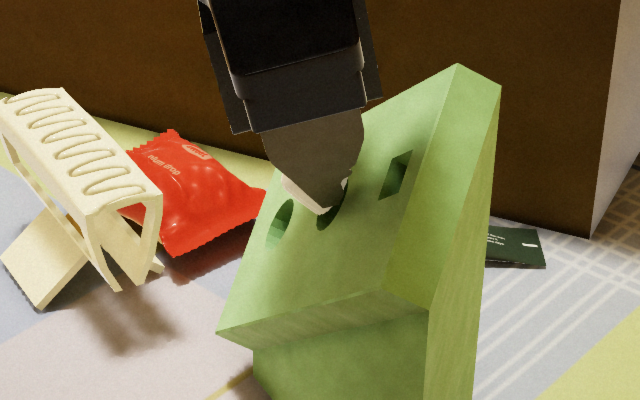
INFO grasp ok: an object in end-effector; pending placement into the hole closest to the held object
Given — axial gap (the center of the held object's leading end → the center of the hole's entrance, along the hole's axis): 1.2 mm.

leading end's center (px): [331, 190]
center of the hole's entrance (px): [332, 202]
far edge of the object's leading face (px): [322, 186]
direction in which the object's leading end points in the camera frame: [0.80, 0.49, 0.35]
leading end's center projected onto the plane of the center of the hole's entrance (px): [335, 192]
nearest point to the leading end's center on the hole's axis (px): [328, 200]
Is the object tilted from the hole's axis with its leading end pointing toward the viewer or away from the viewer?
away
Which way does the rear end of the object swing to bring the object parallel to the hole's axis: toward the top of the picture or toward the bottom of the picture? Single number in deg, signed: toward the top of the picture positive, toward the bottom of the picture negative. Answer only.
-6
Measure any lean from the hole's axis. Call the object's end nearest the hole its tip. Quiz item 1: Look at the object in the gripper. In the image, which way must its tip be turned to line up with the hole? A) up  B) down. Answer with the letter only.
A
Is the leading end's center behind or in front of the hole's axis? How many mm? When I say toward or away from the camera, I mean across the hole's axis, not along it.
1.2 mm behind
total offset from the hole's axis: 3.0 mm
